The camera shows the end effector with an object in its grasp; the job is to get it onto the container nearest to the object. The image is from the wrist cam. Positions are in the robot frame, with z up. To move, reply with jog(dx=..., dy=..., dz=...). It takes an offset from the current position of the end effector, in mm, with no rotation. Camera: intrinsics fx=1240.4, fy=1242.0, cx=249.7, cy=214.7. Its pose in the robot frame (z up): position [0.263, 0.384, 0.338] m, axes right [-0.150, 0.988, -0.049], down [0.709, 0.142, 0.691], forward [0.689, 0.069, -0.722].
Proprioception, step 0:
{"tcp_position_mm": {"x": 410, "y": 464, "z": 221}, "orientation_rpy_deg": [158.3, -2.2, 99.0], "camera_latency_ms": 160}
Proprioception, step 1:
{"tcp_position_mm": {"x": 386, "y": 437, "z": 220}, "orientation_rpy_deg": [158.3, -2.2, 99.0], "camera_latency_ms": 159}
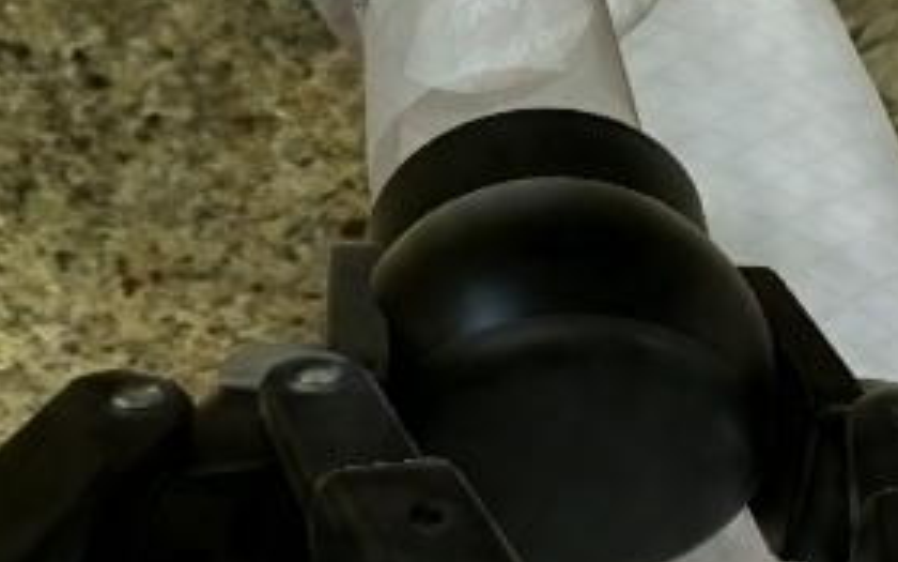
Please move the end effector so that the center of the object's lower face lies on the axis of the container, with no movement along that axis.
jog(dx=0, dy=-2, dz=0)
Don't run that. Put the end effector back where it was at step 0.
jog(dx=24, dy=27, dz=1)
